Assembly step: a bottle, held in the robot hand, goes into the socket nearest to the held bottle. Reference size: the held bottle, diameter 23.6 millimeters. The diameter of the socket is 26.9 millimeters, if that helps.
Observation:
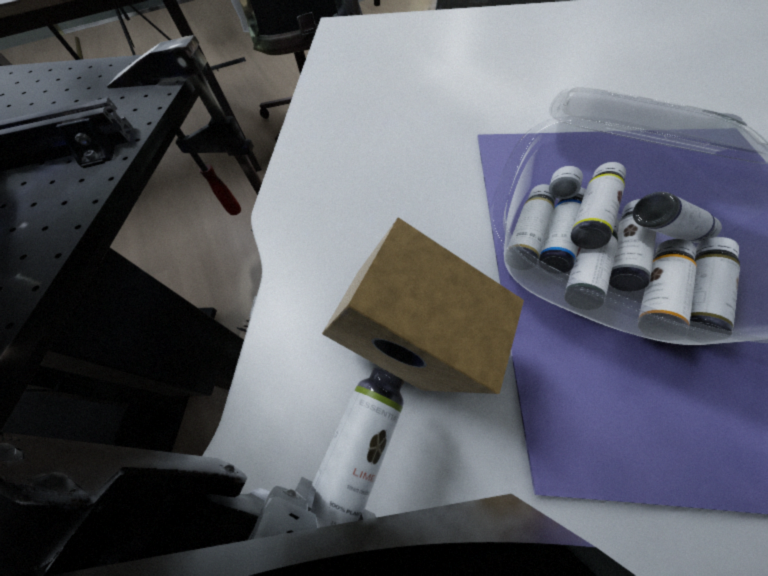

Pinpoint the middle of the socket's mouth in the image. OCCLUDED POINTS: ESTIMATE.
(398, 353)

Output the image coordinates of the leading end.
(388, 375)

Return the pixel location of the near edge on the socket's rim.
(401, 346)

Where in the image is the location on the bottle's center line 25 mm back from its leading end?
(366, 428)

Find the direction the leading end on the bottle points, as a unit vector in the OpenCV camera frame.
[0.40, -0.82, 0.41]

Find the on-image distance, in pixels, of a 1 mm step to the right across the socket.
2.1

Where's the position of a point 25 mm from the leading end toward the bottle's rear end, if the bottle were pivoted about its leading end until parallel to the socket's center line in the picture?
(365, 427)

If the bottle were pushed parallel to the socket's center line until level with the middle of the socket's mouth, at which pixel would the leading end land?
(397, 354)

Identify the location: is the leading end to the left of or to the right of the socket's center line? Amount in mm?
0.2 mm left

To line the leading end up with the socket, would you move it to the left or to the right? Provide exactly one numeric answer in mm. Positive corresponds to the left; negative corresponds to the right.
-0.2

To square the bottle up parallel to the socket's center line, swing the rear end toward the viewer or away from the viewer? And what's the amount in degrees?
1° toward

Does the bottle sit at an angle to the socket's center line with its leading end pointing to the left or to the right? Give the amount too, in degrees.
1° left

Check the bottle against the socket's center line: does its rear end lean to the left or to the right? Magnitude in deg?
1° right
